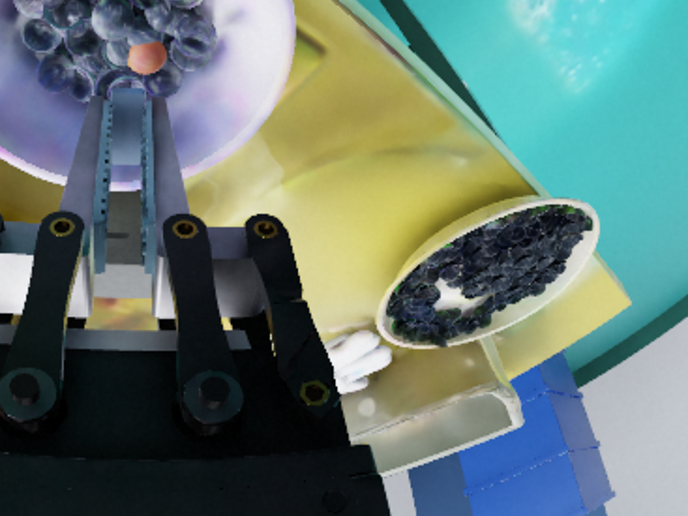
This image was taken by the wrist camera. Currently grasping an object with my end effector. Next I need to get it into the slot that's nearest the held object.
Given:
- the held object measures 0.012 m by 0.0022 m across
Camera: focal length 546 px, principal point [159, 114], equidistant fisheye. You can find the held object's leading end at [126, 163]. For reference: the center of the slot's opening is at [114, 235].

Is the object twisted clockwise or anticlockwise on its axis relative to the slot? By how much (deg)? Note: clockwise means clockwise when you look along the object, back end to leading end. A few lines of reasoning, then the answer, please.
Across its leading end, its midline runs from [110, 163] to [141, 163]
Matched to the slot, that would run from [110, 163] to [141, 163]
So it's rolled about 0°
=> 0°

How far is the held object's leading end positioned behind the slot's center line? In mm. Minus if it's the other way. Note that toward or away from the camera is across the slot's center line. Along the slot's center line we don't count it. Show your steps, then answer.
Leading end at [126, 163], slot at [114, 235]
Gap along the axis ≈ 40.1 mm
Pushed straight in, it lands at [119, 228]
Its miss has a component of 7.7 px away from the viewer
Scale that way ≈ 1.83 px/mm
Offset = 7.7 / 1.83 = 4.2 mm
=> 4.2
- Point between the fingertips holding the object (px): [127, 129]
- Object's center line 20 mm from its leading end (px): [127, 122]
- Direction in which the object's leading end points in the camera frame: [-0.06, 0.78, 0.62]
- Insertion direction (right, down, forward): [-0.11, 0.76, 0.63]
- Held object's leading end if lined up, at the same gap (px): [119, 170]
